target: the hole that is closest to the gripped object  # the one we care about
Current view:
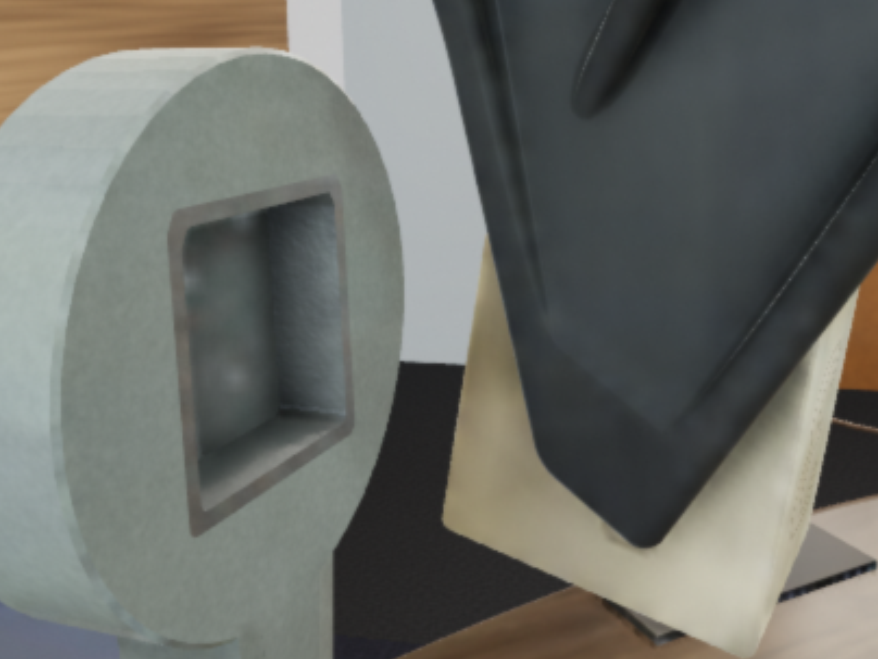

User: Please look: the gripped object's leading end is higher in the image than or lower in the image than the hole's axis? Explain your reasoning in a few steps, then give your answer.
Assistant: Leading end at (523, 342), hole at (274, 337)
Gap along the axis ≈ 33.7 mm
Pushed straight in, it lands at (243, 319)
Its miss has a component of 15.5 px up in the image
Scale that way ≈ 8.9 px/mm
Offset = 15.5 / 8.9 = 1.7 mm
Answer: higher
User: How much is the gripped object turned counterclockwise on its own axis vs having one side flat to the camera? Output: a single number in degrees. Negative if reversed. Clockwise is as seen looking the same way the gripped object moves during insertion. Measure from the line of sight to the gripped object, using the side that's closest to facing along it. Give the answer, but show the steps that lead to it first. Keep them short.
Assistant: Across its leading end, its midline runs from (501, 482) to (547, 196)
Square to the camera, that would run from (480, 492) to (565, 199)
So it's rolled about 21° counterclockwise
Answer: 21
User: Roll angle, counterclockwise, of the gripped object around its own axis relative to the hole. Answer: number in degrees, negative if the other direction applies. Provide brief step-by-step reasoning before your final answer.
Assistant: Across its leading end, its midline runs from (501, 482) to (547, 196)
Matched to the hole, that would run from (504, 479) to (544, 197)
So it's rolled about 2° clockwise
Answer: -2
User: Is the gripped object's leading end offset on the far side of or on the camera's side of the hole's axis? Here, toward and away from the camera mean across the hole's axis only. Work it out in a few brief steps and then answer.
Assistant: Leading end at (523, 342), hole at (274, 337)
Gap along the axis ≈ 33.7 mm
Pushed straight in, it lands at (243, 319)
Its miss has a component of 33.1 px towards the camera
Scale that way ≈ 5.0 px/mm
Offset = 33.1 / 5.0 = 6.6 mm
Answer: camera's side
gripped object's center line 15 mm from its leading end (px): (664, 384)
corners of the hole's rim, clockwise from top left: (180, 231), (333, 183), (346, 419), (202, 523)
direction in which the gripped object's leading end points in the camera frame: [-0.91, -0.21, 0.36]
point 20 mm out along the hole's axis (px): (428, 351)
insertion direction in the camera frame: [-0.94, -0.02, 0.34]
